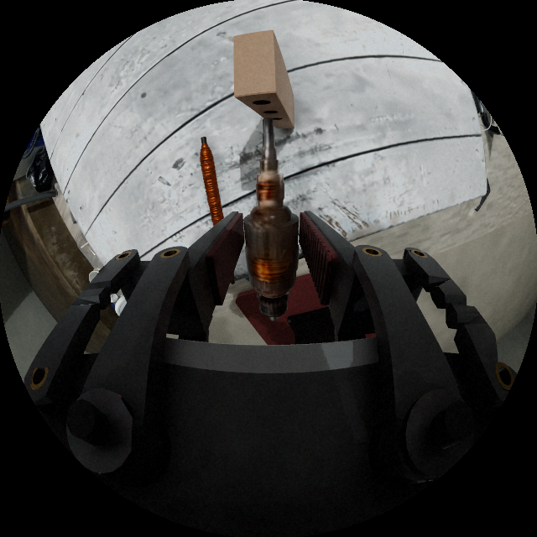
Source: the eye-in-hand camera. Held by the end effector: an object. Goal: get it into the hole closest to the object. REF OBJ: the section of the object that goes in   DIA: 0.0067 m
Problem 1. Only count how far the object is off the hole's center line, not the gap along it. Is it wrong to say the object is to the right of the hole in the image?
Yes

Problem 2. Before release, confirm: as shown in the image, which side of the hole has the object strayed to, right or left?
Left
